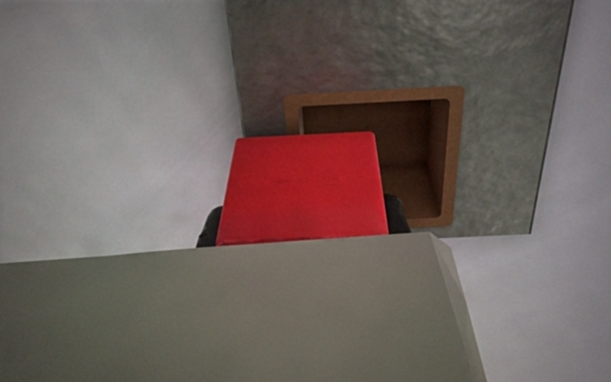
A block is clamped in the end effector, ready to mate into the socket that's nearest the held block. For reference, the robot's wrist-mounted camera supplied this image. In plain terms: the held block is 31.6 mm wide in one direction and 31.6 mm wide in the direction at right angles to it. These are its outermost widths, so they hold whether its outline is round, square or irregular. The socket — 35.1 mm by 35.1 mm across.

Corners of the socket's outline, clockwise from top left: [297, 106], [450, 98], [440, 217], [306, 223]
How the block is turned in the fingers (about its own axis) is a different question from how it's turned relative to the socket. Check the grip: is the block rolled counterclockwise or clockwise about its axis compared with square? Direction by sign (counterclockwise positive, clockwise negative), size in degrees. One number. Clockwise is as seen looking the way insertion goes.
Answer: -1.9
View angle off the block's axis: 35.5 degrees
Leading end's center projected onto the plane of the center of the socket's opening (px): [308, 172]
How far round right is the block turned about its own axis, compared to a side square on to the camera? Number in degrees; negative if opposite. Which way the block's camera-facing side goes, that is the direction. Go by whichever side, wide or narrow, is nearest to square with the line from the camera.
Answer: -4.3
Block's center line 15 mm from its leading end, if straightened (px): [308, 232]
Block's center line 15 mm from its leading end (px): [308, 231]
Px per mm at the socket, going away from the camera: 3.4
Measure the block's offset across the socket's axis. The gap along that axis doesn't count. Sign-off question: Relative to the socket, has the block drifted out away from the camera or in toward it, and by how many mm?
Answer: Out away from the camera, 0.6 mm
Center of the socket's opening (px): [373, 165]
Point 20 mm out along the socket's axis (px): [381, 215]
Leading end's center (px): [308, 191]
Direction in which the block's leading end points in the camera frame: [0.01, -0.58, 0.81]
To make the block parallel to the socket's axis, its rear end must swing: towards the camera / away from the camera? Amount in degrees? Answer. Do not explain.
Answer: Away, 1.0 degrees
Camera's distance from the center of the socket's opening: 16.3 cm
